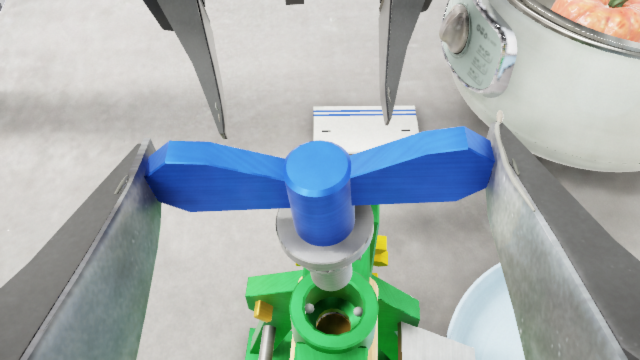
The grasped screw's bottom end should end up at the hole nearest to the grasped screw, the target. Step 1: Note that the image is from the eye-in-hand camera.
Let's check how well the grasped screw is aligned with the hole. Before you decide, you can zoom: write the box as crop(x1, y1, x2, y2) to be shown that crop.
crop(230, 150, 440, 360)
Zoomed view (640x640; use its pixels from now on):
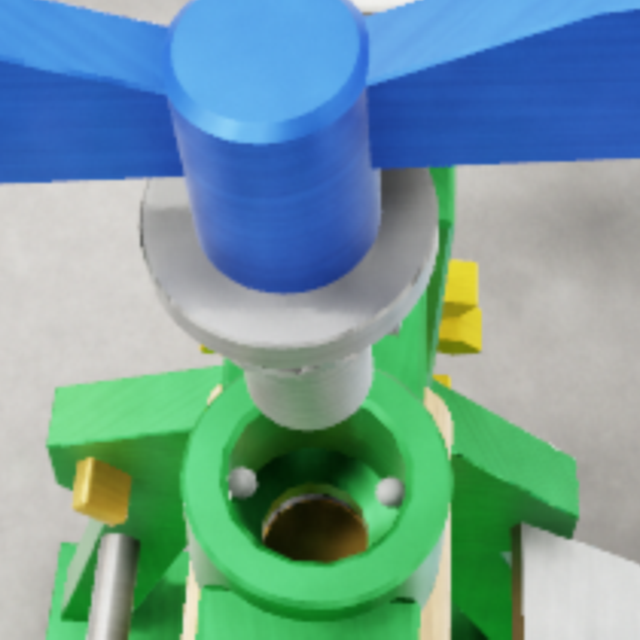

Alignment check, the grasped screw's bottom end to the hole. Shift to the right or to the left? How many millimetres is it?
0.9 mm right

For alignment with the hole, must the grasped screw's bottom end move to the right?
yes

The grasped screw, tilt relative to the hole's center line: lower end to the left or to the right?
right

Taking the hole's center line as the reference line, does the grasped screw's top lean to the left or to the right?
left

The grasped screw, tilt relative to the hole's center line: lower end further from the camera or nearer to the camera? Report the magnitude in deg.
2° further

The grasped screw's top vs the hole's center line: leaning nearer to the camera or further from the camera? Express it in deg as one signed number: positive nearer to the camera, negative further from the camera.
2

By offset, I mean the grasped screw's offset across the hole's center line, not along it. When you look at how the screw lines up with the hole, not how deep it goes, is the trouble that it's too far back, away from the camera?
No

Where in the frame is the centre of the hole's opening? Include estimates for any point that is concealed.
(316, 473)

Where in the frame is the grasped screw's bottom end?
(310, 377)

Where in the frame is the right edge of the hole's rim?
(408, 476)

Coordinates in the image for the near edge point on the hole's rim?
(313, 562)

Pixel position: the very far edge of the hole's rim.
(318, 389)

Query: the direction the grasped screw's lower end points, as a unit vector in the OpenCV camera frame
[0.08, 0.58, 0.81]

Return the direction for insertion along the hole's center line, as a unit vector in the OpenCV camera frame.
[0.01, 0.60, 0.80]

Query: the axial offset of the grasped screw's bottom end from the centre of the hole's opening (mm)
29.4

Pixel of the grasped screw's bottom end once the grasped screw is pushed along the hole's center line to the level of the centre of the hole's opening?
(307, 502)

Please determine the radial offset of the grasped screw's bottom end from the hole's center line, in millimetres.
3.6
